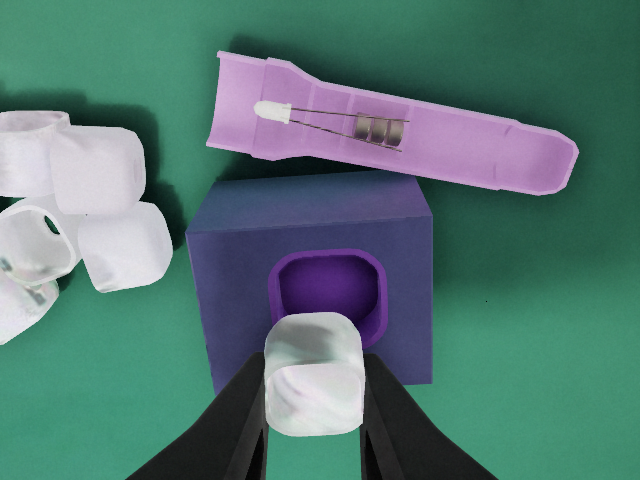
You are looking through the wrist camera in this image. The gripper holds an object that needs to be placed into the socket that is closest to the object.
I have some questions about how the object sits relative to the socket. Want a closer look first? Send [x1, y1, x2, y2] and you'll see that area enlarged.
[200, 200, 410, 410]
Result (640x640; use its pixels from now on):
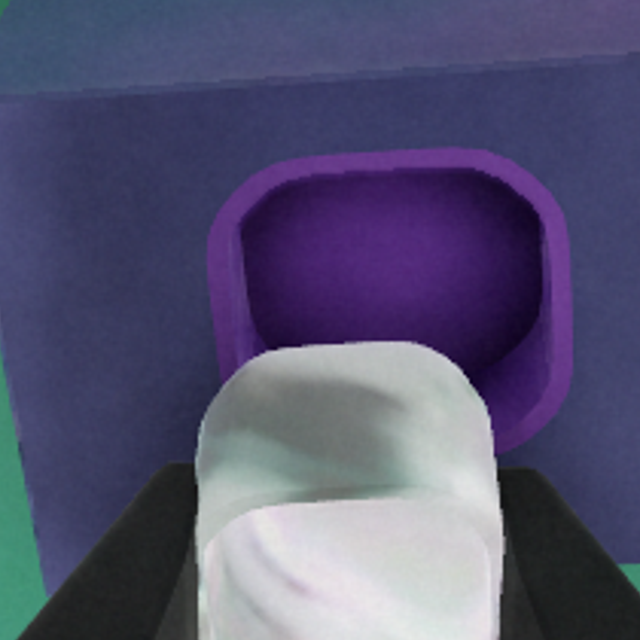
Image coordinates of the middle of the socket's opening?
(391, 314)
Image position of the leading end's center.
(349, 431)
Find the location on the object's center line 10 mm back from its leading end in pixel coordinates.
(349, 533)
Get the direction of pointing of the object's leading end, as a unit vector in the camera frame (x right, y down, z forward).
[0.00, -0.51, 0.86]
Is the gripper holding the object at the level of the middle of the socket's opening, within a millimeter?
No
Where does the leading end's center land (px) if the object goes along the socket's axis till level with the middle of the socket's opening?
(351, 379)
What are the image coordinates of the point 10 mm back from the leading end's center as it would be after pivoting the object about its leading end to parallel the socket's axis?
(346, 518)
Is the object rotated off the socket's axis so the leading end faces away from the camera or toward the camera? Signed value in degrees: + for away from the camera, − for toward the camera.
-6.9
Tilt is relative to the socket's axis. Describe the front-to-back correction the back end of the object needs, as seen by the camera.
Leaning toward the camera
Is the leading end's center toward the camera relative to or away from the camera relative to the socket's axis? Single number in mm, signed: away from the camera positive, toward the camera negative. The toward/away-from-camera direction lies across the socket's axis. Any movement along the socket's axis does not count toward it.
5.5
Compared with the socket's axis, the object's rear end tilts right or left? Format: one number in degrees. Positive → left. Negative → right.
-1.0
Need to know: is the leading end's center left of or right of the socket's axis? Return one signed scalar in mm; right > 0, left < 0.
-2.9
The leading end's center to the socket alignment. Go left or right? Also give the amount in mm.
2.9 mm right
